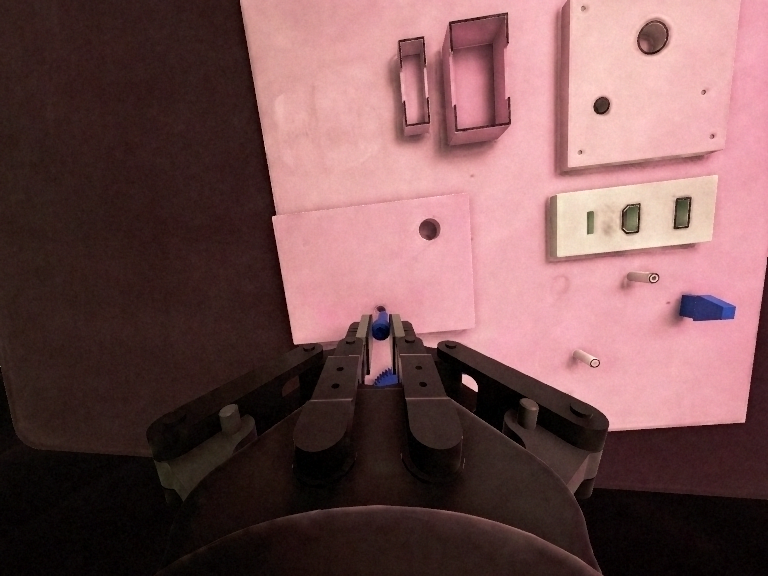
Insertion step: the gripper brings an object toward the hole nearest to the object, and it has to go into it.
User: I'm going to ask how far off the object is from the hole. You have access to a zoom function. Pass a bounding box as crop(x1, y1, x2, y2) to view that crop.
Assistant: crop(320, 270, 420, 370)
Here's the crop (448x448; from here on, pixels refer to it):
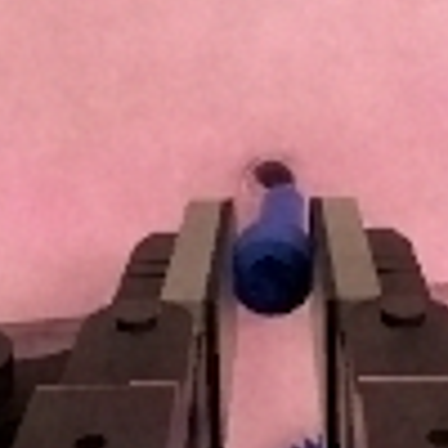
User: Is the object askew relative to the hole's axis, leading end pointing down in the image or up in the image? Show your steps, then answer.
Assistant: Leading end at (283, 205)
20 mm back along its center line: (274, 258)
If it were straight, that would be at (277, 242)
The difference has a component of 16.1 px down in the image
At about 6.51 px/mm, that's 16.1 / 6.51 = 2.5 mm
Its back end leans asin(2.5 / 20) = 7° that way, so its leading end points up in the image
Final answer: Up
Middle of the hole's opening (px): (270, 184)
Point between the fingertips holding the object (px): (273, 279)
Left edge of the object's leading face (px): (260, 205)
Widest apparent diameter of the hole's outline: 47 px
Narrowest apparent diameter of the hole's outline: 45 px
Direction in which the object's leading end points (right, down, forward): [0.06, -0.27, 0.96]
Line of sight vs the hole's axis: 15 deg
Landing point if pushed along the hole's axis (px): (285, 187)
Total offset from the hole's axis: 2.7 mm
